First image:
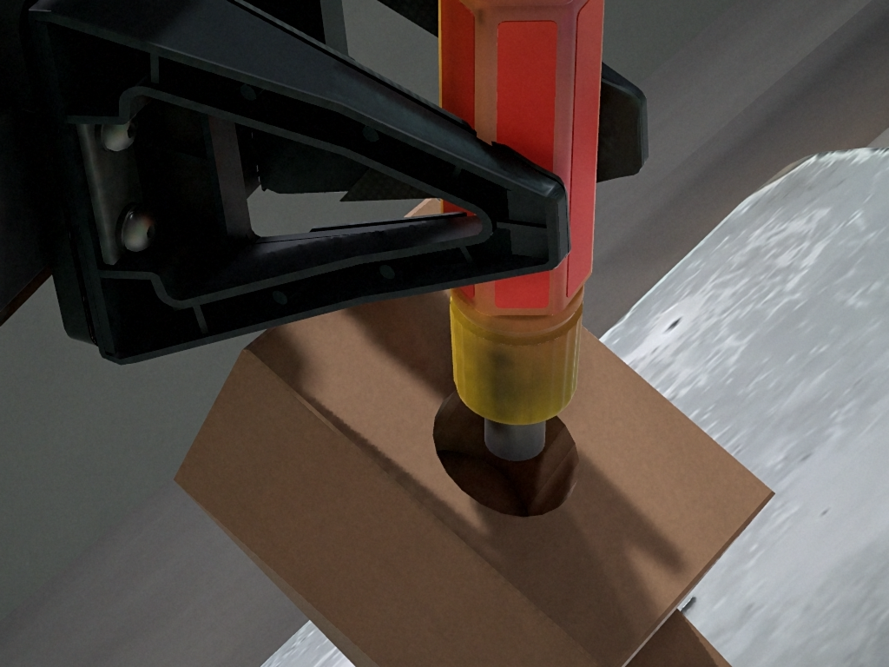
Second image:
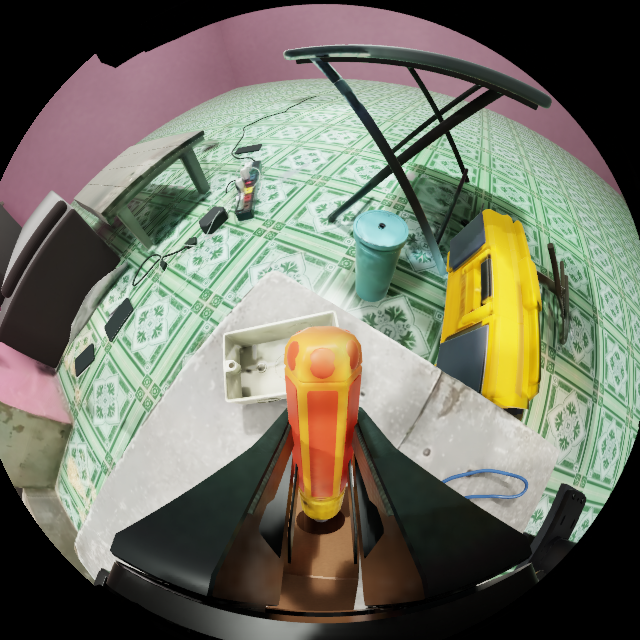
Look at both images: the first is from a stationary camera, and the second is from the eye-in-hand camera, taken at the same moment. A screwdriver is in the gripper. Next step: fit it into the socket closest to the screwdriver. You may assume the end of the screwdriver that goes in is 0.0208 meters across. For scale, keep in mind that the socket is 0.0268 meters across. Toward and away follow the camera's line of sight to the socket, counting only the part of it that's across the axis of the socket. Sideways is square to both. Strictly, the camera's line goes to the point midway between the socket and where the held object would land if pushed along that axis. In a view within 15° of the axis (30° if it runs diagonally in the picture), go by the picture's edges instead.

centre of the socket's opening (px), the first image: (506, 448)
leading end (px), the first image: (514, 443)
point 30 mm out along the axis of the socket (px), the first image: (576, 349)
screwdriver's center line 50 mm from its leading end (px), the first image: (518, 213)
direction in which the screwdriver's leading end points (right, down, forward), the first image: [0.00, 0.75, 0.67]
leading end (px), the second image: (321, 515)
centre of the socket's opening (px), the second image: (320, 519)
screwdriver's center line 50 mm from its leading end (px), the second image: (321, 462)
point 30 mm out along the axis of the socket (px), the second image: (320, 477)
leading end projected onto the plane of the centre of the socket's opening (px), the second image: (321, 518)
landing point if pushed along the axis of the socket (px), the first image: (508, 452)
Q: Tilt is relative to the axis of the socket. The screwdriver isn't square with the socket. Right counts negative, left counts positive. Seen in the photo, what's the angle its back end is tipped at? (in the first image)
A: 24°
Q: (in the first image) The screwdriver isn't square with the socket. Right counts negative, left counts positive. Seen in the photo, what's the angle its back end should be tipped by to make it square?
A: -24°
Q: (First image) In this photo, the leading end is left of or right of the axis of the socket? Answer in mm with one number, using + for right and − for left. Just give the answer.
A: 0.6
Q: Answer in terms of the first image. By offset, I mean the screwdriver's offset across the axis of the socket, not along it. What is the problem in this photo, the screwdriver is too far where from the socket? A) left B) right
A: B
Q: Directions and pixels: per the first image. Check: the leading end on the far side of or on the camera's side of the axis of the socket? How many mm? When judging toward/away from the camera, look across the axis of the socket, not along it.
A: camera's side, 0.4 mm
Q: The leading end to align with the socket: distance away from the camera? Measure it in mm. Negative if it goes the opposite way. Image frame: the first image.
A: 0.4
